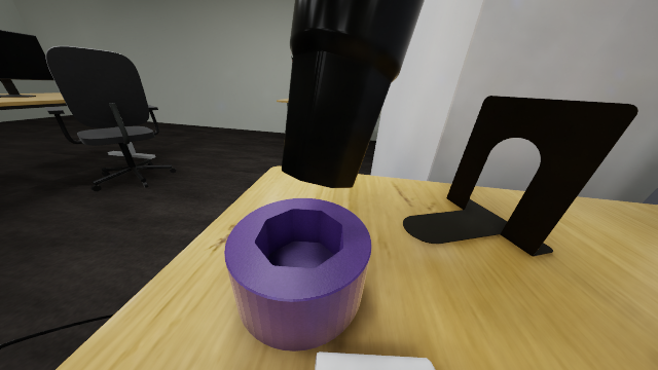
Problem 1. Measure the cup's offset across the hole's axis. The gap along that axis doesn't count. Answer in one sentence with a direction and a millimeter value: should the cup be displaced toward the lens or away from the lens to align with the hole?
It should be displaced 17.7 mm toward the lens.
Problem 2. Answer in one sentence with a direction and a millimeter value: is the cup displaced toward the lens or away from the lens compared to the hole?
It is displaced 17.7 mm away from the lens.
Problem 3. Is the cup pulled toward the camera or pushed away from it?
pushed
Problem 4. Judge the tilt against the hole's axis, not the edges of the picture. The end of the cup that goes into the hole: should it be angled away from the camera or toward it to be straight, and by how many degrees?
Away from the camera, 13°
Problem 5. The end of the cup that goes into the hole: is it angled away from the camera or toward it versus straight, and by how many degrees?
Toward the camera, 13°
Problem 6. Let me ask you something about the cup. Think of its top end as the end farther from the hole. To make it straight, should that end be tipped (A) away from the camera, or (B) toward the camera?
B
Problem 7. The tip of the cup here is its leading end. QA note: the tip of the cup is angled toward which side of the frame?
Left
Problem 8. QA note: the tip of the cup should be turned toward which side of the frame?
Right
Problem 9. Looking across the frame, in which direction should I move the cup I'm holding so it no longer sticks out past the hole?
To the left.
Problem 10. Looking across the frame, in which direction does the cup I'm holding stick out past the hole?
To the right.
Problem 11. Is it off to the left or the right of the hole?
right
